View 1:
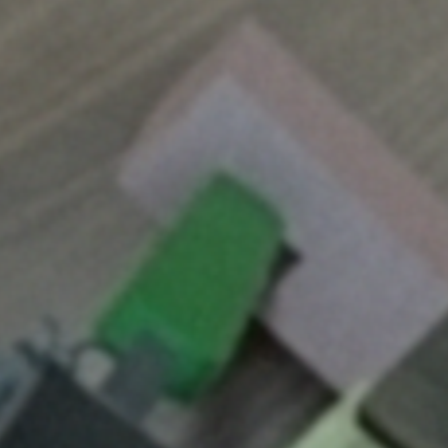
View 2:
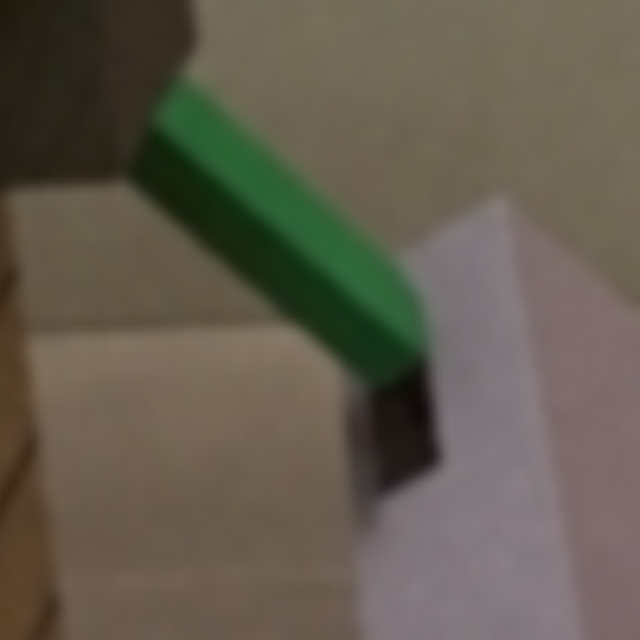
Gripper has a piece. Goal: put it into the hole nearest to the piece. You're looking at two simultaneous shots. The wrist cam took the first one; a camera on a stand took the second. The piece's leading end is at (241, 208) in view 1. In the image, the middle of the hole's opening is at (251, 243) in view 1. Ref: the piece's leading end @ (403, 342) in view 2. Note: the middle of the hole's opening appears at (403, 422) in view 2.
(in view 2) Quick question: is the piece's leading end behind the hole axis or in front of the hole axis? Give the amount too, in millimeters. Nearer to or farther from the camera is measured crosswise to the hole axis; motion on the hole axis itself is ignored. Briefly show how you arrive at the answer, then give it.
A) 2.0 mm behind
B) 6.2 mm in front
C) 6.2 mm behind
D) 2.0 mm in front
View 2: leading end at (403, 342), hole at (403, 422)
View 1: leading end at (241, 208), hole at (251, 243)
Let g be the gap along the axis, d the offset away from view 2's camera, and s the offset downward in view 2
s ≈ -5.8 mm
In view 2 it looks 4.1 mm out along the axis: 0.75 g + 0.66 d + 0.01 s = 4.1
In view 1 it looks -2.2 mm across the axis (right is positive): -1.0 d + 0.03 s = -2.2
Solving: g = 3.8 mm, d = 2.0 mm
=> A

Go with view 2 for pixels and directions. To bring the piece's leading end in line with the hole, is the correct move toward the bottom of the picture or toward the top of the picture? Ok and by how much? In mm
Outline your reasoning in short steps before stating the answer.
Leading end at (403, 342), hole at (403, 422)
Gap along the axis ≈ 3.7 mm
Pushed straight in, it lands at (427, 361)
Its miss has a component of 63.2 px toward the top of the picture
Scale that way ≈ 10.93 px/mm
Offset = 63.2 / 10.93 = 5.8 mm
=> Down, 5.8 mm

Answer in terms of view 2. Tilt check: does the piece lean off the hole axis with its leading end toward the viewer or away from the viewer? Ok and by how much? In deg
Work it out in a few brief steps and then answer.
If it were straight, the piece would be seen about 50° from end-on
It's seen about 54° from end-on
Its back end leans 54 - 50 = 4° away from the viewer, so its leading end points toward the viewer
=> Toward, 4°

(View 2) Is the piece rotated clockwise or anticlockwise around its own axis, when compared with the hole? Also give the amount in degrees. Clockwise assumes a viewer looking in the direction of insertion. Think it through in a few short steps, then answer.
Across its leading end, its midline runs from (379, 360) to (428, 325)
Matched to the hole, that would run from (378, 357) to (428, 327)
So it's rolled about 7° anticlockwise
=> Anticlockwise, 7°

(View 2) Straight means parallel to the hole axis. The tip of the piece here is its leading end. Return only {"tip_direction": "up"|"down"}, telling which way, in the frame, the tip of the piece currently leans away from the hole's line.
{"tip_direction": "down"}
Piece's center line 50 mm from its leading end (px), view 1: (175, 317)
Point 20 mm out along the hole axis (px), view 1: (240, 292)
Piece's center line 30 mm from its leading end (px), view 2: (190, 157)
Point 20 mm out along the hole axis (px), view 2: (263, 318)
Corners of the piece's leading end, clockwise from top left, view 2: (372, 324), (420, 289), (436, 362), (386, 398)
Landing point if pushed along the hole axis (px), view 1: (243, 201)

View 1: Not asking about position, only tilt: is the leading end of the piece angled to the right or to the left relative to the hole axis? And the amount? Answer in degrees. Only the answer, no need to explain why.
Right, 4°

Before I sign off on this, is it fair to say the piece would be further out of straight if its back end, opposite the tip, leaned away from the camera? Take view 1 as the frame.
No

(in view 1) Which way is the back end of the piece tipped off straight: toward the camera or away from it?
The back end is tipped toward the camera.
